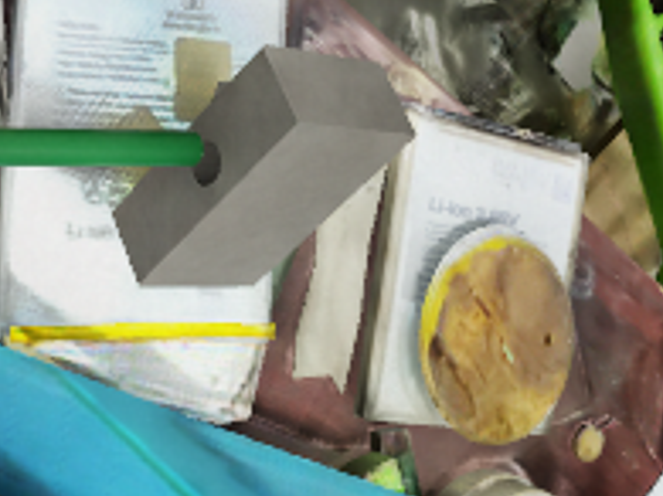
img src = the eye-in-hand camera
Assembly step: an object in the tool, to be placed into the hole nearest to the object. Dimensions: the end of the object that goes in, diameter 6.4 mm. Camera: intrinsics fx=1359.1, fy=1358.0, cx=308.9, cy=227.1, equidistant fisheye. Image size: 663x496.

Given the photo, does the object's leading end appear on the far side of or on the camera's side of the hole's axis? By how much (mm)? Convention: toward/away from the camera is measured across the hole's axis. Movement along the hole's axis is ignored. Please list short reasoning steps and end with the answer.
Leading end at (193, 148), hole at (206, 163)
Gap along the axis ≈ 1.7 mm
Pushed straight in, it lands at (201, 149)
Its miss has a component of 6.1 px away from the camera
Scale that way ≈ 3.57 px/mm
Offset = 6.1 / 3.57 = 1.7 mm
Answer: far side, 1.7 mm

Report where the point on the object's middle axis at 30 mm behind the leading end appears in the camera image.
(54, 147)

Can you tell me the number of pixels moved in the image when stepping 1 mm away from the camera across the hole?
3.6

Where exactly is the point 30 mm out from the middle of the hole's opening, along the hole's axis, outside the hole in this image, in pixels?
(68, 152)

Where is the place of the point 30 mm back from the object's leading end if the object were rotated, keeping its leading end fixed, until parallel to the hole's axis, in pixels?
(55, 137)
